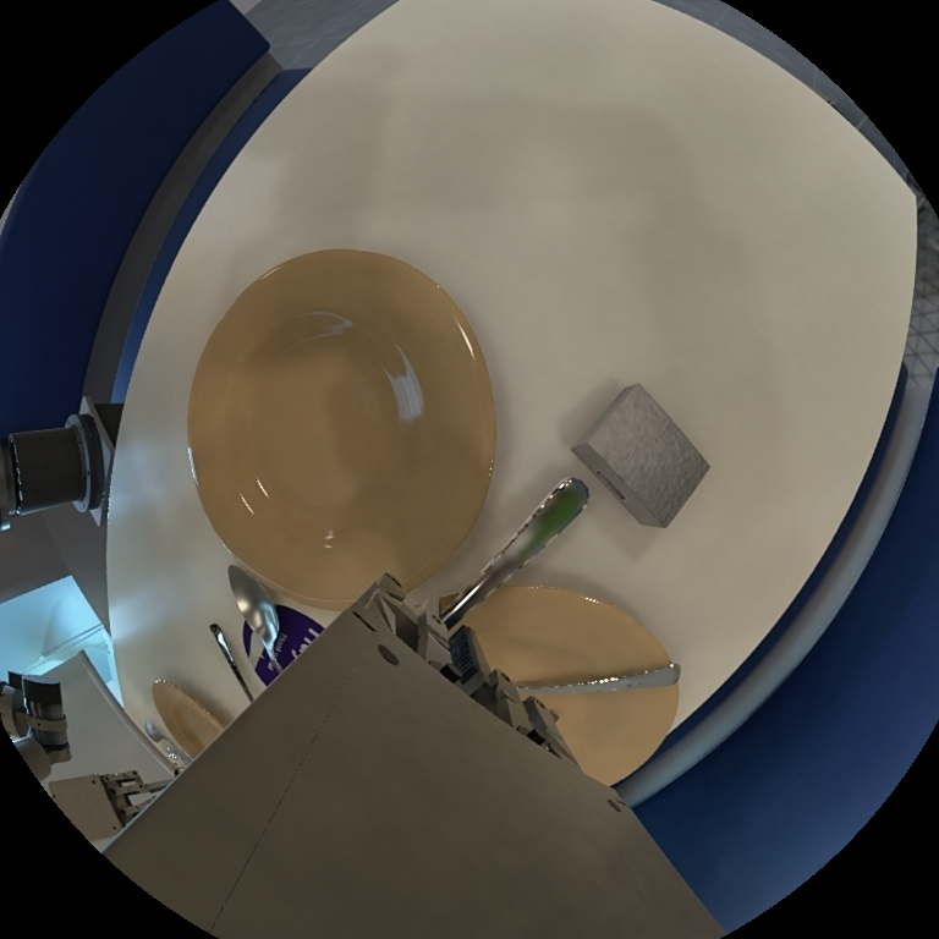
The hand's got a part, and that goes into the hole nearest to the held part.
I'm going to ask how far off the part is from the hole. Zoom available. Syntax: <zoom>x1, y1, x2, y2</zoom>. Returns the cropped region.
<zoom>460, 410, 650, 600</zoom>
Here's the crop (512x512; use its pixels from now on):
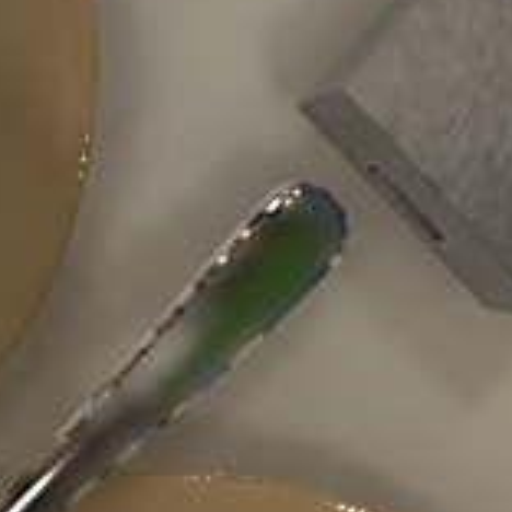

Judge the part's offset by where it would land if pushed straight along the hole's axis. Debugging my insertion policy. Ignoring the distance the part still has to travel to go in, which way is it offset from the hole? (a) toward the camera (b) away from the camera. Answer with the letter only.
b

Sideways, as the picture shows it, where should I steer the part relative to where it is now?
Further right

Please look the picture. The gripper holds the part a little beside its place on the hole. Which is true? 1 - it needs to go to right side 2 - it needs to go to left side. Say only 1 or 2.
1
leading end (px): [331, 198]
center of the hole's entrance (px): [406, 203]
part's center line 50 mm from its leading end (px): [146, 391]
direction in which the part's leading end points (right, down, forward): [0.71, -0.70, 0.07]
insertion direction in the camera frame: [0.70, -0.71, 0.07]

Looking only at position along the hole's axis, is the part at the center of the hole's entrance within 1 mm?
no
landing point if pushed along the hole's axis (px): [358, 168]
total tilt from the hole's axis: 1°
